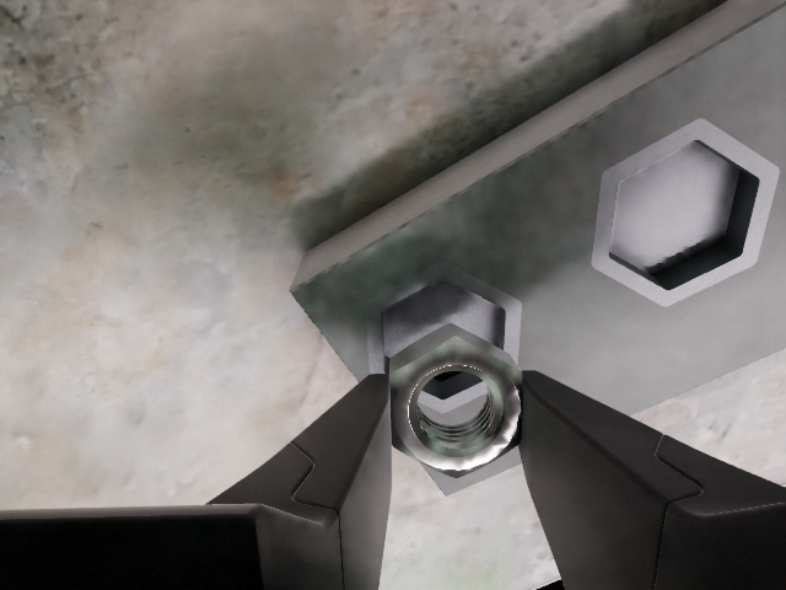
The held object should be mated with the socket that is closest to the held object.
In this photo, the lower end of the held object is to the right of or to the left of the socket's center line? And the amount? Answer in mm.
right, 0.3 mm
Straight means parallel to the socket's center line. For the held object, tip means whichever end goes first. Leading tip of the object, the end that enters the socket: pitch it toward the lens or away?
Toward the lens
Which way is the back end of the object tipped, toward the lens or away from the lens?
Toward the lens
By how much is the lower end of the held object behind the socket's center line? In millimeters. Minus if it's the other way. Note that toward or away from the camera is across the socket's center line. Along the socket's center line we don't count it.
0.2
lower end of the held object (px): (449, 387)
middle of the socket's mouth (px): (443, 342)
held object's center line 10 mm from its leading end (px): (455, 406)
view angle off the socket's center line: 31°
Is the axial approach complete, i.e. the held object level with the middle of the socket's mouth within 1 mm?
no
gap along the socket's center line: 17.5 mm
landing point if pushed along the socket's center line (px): (444, 342)
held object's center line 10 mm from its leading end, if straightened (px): (453, 419)
